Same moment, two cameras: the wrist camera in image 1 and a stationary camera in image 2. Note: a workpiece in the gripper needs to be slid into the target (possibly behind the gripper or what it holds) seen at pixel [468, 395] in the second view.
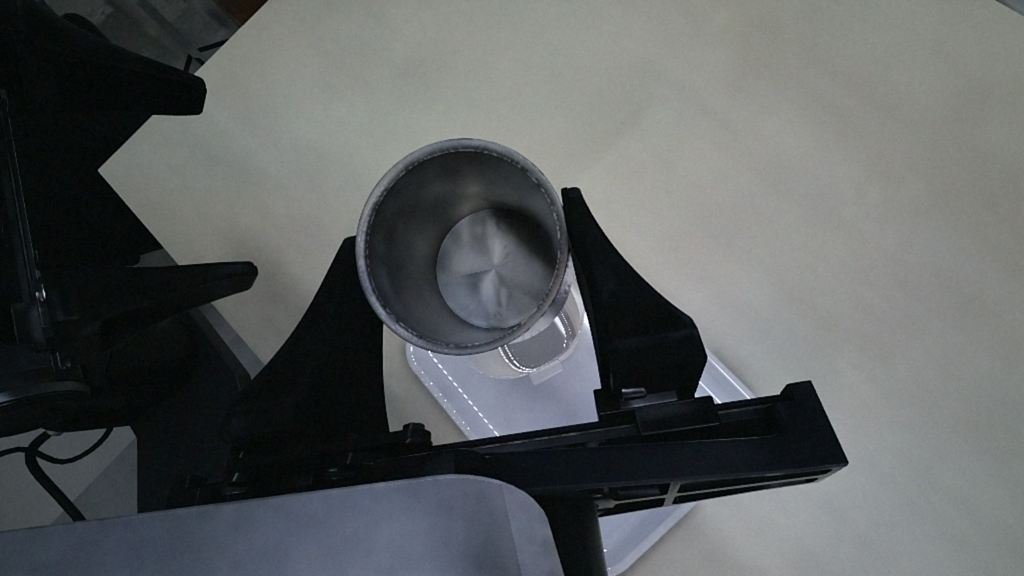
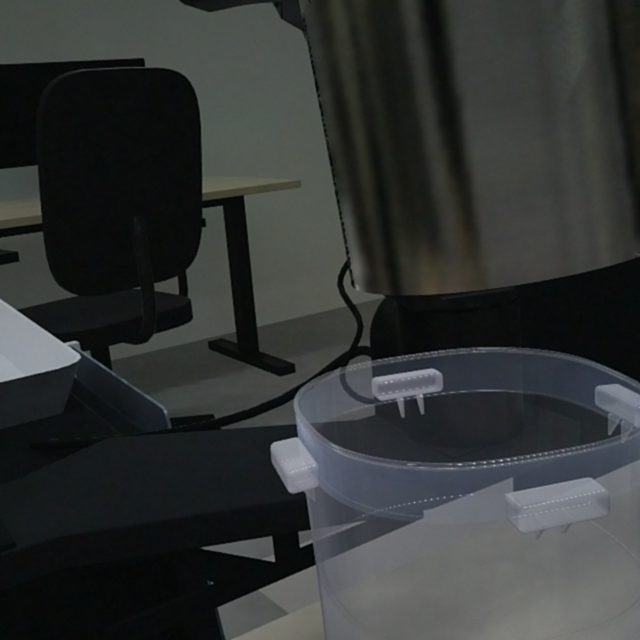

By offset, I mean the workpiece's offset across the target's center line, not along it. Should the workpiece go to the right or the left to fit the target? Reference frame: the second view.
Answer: It should go to the left.
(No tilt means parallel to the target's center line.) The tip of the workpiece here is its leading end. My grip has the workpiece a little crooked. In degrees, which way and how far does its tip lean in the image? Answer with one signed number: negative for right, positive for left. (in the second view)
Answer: -6°
